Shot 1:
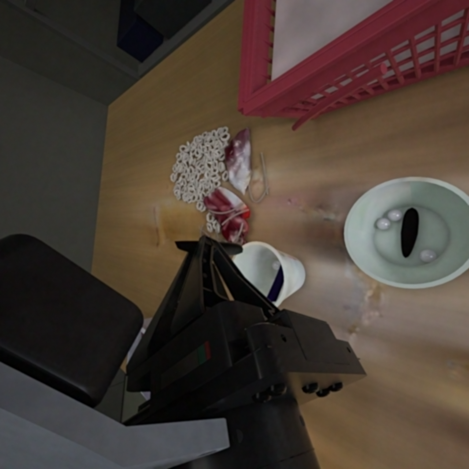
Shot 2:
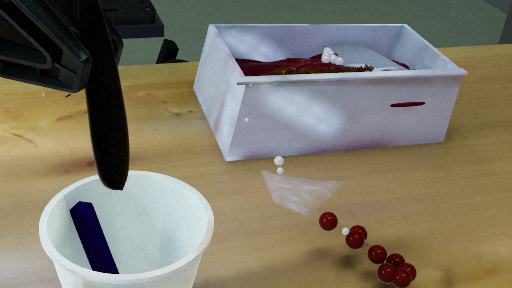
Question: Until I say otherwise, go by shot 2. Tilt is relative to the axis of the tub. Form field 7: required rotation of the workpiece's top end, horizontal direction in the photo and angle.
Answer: Right, 5°
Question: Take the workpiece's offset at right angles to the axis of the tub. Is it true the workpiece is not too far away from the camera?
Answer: Yes
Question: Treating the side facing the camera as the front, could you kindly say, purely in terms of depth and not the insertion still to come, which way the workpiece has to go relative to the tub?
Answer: Toward the back
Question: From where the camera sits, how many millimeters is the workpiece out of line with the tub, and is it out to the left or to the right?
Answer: 4 mm, to the left
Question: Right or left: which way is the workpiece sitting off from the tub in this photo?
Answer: left
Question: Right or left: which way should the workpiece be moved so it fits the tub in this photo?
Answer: right
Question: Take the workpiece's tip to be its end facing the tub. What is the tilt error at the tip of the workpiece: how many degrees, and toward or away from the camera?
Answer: 2° away from the camera
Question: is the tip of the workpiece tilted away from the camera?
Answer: yes
